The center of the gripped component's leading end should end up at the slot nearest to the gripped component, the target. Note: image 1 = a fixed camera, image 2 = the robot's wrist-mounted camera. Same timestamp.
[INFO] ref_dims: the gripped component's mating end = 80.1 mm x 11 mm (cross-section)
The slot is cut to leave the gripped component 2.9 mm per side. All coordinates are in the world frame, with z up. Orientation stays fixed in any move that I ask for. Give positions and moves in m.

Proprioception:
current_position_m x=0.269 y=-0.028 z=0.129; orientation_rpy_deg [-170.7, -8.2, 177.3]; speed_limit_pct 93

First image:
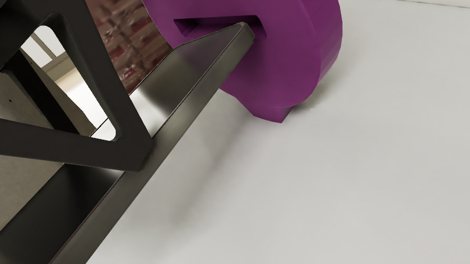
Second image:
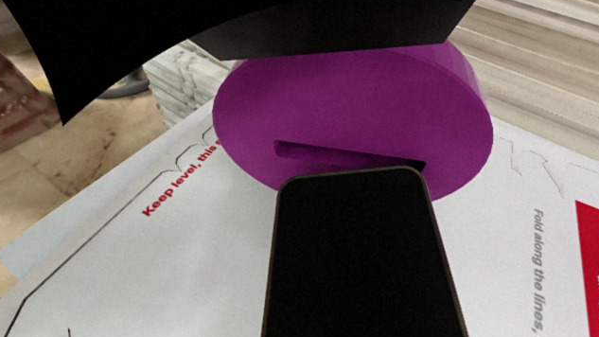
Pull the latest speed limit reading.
93%
